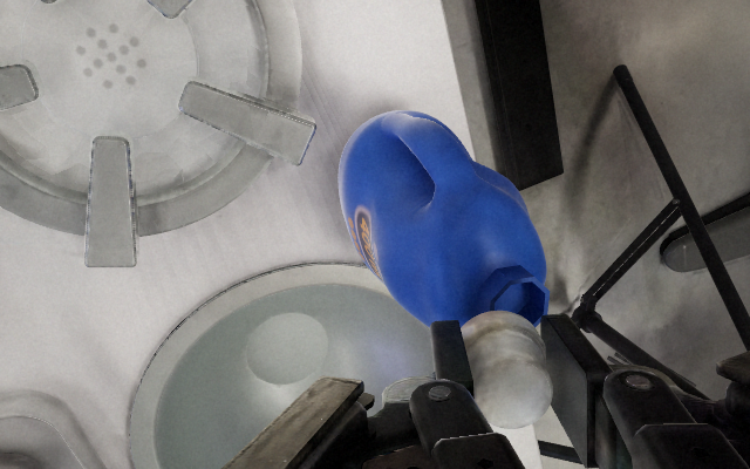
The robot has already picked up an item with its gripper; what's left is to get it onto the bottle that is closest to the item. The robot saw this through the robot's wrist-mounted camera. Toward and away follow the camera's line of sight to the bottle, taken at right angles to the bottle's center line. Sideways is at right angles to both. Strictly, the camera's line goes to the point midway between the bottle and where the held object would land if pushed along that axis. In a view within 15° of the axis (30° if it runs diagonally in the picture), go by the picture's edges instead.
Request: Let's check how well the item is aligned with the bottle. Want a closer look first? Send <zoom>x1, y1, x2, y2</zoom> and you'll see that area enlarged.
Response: <zoom>390, 200, 610, 420</zoom>
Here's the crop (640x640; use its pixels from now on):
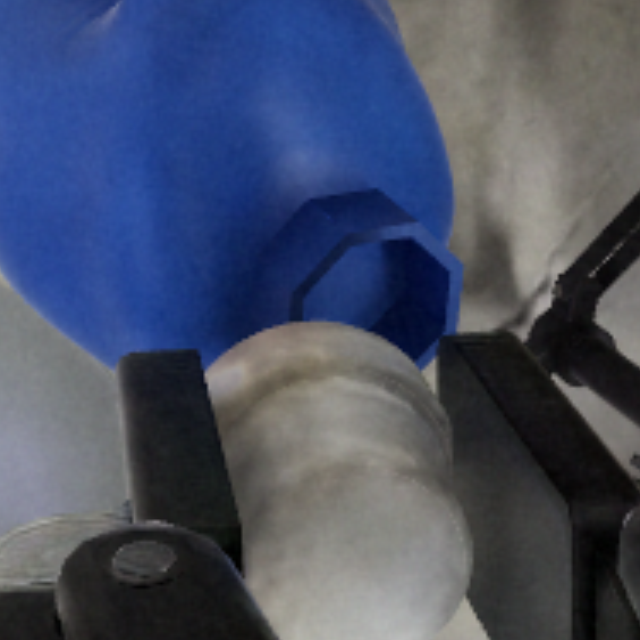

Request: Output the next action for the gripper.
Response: Tilt the item's back end 8.3° right and 18.2° away from the camera, pivoting on its leading end. Shift the item 13.1 mm right. Then push it straight on.

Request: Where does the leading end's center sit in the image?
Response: (308, 442)

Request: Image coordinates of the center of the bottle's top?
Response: (376, 315)

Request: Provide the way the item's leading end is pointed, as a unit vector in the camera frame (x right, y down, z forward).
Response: [0.02, -0.25, 0.97]

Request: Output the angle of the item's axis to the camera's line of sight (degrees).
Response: 26.8°

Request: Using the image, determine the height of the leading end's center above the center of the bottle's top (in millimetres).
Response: 5.7 mm

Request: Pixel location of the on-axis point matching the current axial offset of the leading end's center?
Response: (407, 343)

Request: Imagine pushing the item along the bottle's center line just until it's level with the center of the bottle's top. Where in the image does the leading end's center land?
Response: (281, 410)

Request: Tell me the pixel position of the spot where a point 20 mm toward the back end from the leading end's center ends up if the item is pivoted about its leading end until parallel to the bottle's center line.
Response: (418, 567)

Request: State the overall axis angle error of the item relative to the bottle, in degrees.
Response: 20.0°
